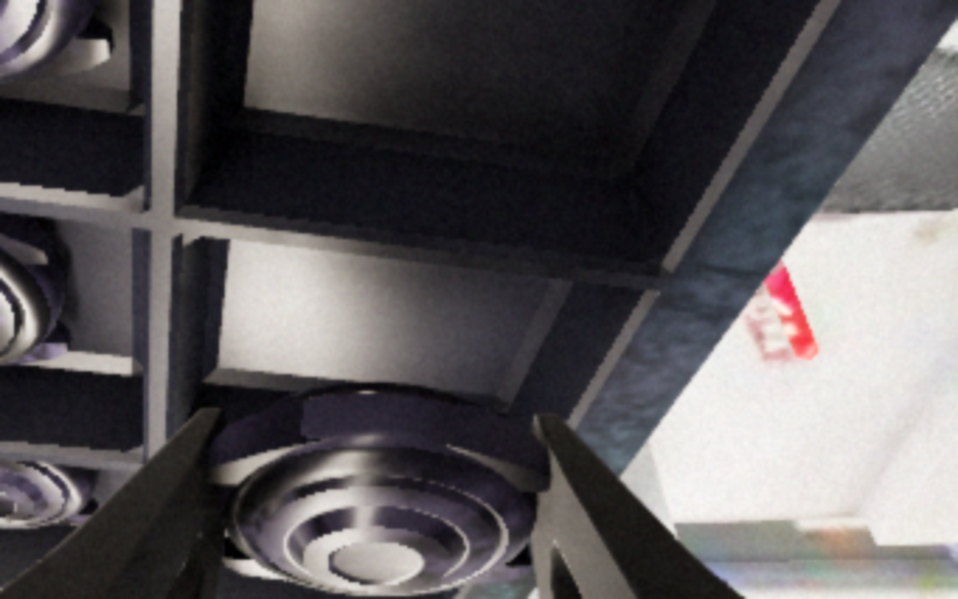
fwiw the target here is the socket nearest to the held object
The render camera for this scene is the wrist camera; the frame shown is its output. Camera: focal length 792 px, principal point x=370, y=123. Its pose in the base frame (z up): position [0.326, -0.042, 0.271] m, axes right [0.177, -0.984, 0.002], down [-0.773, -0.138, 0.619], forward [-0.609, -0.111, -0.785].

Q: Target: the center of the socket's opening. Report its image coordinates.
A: x=383, y=388
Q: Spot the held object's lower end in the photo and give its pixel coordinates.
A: x=378, y=462
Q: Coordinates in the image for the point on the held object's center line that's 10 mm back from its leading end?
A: x=377, y=540
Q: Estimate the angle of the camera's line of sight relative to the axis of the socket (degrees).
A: 56.7
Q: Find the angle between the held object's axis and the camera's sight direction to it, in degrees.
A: 61.7
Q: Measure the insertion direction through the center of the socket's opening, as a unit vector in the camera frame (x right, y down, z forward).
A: [0.00, -0.62, 0.79]
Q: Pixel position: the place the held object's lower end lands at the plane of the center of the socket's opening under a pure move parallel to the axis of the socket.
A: x=377, y=341
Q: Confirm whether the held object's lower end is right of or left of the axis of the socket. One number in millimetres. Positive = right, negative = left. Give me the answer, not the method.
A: -0.9
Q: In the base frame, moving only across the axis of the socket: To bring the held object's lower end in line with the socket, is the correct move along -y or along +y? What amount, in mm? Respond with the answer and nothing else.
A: 3.2 mm -y
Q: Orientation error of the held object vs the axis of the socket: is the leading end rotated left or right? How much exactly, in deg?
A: 1.4° right
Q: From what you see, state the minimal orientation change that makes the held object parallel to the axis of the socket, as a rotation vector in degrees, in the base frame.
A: [1, 1, 0]
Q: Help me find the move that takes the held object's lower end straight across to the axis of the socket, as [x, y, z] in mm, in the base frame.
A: [-11.9, -3.2, 0.0]
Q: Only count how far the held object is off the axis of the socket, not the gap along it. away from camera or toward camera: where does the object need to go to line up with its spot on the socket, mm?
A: away from camera, 12.3 mm
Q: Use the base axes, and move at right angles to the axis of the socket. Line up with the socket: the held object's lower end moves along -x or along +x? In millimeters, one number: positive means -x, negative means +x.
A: 11.9
